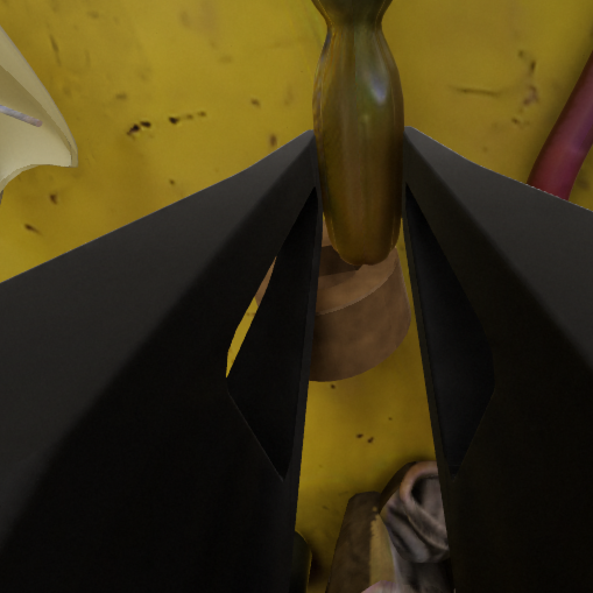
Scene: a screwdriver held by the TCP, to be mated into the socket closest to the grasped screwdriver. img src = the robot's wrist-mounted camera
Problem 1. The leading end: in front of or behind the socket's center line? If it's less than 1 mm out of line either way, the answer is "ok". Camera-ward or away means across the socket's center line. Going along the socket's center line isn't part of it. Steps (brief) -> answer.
Leading end at [365, 252], socket at [325, 263]
Gap along the axis ≈ 2.3 mm
Pushed straight in, it lands at [367, 259]
Its miss has a component of 8.1 px toward the viewer
Scale that way ≈ 1.89 px/mm
Offset = 8.1 / 1.89 = 4.3 mm
Answer: in front
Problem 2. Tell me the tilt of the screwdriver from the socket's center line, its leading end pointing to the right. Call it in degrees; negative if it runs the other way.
-7
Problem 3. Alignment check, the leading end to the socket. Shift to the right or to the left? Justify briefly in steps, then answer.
Leading end at [365, 252], socket at [325, 263]
Gap along the axis ≈ 2.3 mm
Pushed straight in, it lands at [367, 259]
Its miss has a component of 41.4 px to the right
Scale that way ≈ 3.67 px/mm
Offset = 41.4 / 3.67 = 11.3 mm
Answer: left
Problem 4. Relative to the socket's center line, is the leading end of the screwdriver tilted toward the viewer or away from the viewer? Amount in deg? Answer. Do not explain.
away, 11°
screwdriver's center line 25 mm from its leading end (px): [359, 169]
